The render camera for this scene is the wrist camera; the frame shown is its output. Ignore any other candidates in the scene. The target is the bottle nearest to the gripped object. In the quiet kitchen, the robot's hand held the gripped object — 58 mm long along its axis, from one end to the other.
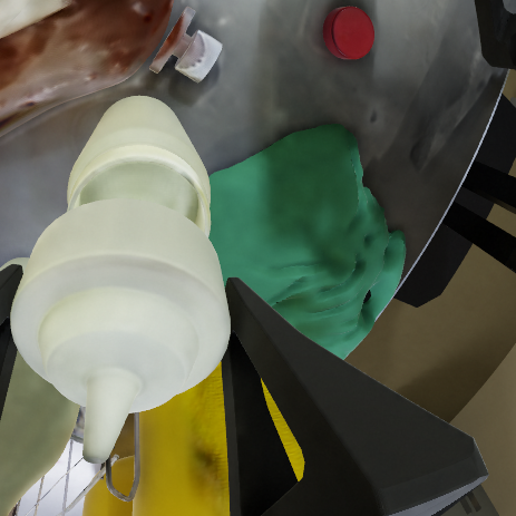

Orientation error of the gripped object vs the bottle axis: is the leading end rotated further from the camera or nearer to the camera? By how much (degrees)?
7 degrees nearer
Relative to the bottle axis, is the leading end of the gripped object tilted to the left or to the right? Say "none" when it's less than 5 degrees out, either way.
none
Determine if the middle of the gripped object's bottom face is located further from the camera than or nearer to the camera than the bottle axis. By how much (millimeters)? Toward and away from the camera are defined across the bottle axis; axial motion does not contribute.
5.2 mm further
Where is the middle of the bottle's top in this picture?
(138, 226)
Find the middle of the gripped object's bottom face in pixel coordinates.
(124, 282)
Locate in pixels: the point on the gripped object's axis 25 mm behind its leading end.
(118, 347)
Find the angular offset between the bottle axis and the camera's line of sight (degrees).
24
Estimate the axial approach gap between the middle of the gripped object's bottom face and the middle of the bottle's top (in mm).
27.9
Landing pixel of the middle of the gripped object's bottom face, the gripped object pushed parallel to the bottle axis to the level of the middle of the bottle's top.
(127, 240)
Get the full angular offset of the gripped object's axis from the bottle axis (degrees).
7
